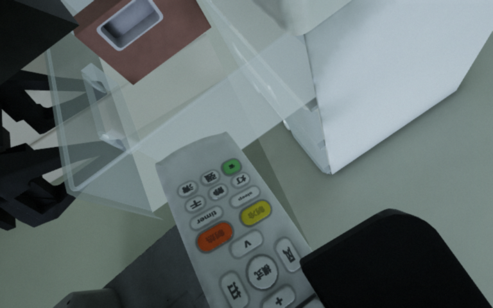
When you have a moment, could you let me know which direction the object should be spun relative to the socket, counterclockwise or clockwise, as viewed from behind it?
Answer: Counterclockwise
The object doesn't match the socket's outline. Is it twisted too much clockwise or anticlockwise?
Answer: clockwise
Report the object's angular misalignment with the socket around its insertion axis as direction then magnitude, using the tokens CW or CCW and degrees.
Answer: CW 24
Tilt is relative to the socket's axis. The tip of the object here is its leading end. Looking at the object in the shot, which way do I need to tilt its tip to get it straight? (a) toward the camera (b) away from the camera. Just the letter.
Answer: b
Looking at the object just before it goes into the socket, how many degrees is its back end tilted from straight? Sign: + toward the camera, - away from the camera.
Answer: -14°
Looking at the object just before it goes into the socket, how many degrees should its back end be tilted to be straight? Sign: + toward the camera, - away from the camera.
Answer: +14°
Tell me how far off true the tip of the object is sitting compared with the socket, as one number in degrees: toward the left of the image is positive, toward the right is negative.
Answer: 3°
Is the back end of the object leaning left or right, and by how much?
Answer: Right, 3°
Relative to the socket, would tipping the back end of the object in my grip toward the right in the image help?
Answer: No
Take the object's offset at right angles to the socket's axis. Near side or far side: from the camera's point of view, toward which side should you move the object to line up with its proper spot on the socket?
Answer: Far side
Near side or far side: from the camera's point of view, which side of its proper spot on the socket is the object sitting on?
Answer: Near side
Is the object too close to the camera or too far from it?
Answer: Too close
